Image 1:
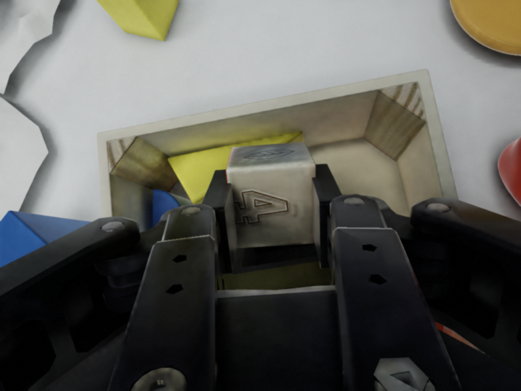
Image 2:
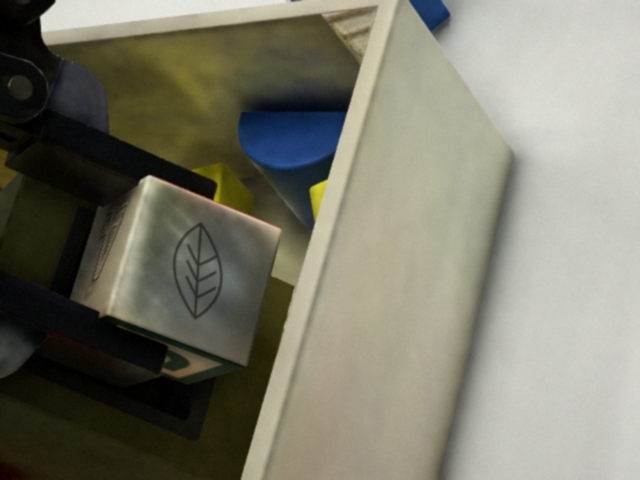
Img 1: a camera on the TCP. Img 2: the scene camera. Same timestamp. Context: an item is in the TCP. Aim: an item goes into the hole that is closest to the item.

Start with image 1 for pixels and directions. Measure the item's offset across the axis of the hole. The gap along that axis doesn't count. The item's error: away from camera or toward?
Toward the camera.

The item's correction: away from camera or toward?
Away from the camera.

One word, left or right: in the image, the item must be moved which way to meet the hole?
right

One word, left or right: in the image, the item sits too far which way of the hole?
left

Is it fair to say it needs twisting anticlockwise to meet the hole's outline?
No

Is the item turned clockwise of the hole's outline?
No.

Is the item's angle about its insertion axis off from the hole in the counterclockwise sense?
Yes.

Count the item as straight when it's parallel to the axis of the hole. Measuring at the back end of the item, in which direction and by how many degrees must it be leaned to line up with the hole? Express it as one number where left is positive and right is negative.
+9°

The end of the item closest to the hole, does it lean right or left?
It leans left.
